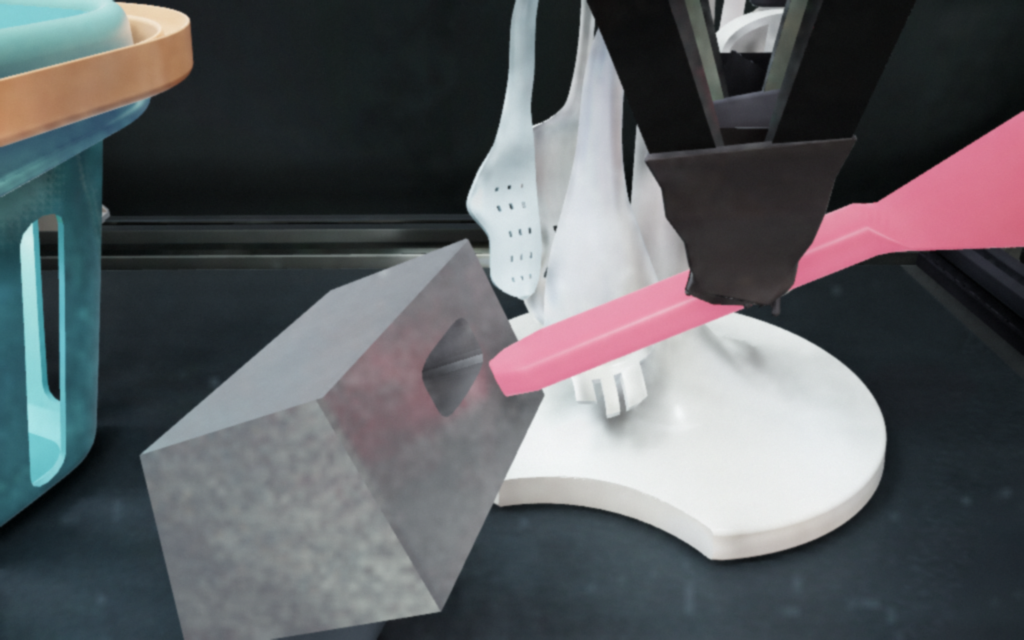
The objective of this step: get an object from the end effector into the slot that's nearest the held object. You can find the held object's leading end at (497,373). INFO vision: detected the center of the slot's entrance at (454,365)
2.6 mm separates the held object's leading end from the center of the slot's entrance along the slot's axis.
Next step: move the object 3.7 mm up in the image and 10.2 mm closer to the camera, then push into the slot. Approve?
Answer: No. Swing the object's tail end 3° down in the image, pivoting on its leading end. Then make that move, and guide it straight in.
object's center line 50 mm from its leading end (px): (756,279)
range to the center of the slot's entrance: 14.9 cm
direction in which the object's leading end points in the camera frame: [-0.86, 0.34, 0.39]
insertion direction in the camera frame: [-0.86, 0.28, 0.42]
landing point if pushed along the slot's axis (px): (485,377)
